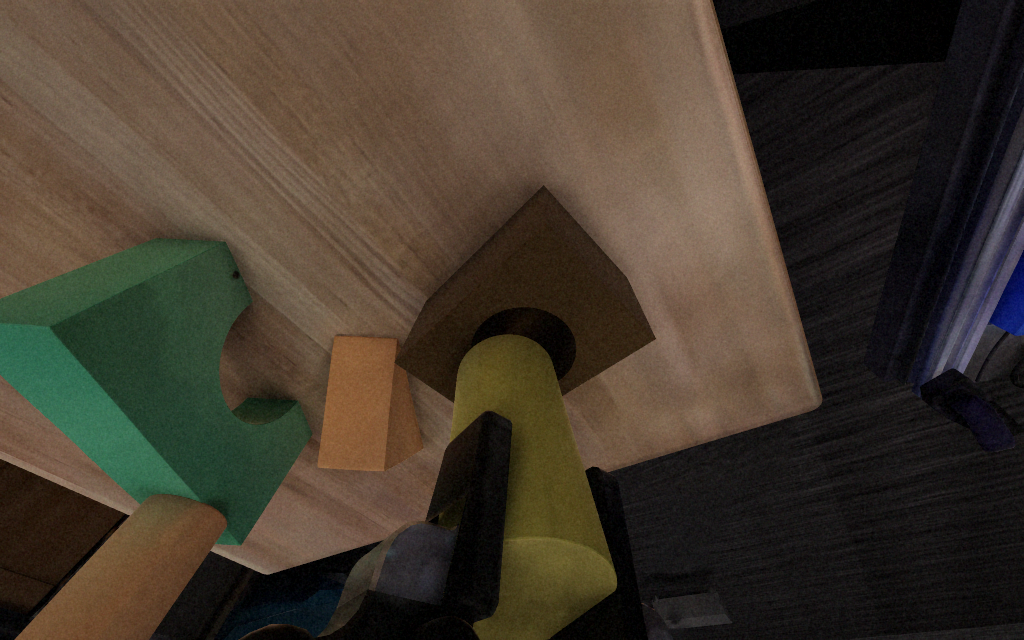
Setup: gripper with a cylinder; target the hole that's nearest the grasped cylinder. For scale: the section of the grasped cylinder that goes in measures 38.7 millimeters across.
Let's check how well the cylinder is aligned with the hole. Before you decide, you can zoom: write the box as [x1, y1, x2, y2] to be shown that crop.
[260, 170, 730, 640]
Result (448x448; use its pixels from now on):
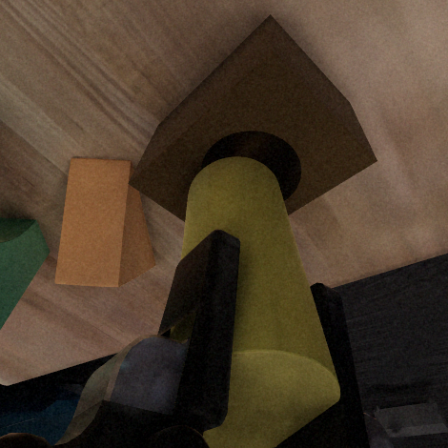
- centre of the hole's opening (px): (251, 173)
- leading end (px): (234, 196)
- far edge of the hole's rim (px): (247, 210)
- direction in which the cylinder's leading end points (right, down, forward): [-0.06, -0.43, 0.90]
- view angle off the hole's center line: 39°
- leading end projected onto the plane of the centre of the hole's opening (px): (235, 188)
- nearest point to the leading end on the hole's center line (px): (250, 182)

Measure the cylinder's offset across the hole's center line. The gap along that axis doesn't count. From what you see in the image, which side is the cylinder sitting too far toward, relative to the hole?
The left

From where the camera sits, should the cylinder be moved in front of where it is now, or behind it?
in front

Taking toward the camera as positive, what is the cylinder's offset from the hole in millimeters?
-9 mm

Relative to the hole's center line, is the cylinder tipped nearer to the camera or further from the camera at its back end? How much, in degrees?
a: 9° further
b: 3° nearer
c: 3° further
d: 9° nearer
d

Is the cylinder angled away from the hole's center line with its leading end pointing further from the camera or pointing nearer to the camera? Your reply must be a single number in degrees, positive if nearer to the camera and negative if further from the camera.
-9

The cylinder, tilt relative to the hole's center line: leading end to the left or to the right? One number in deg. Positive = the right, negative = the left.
-7

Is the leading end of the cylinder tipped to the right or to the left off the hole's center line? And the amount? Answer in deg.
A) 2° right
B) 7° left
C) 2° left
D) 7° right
B
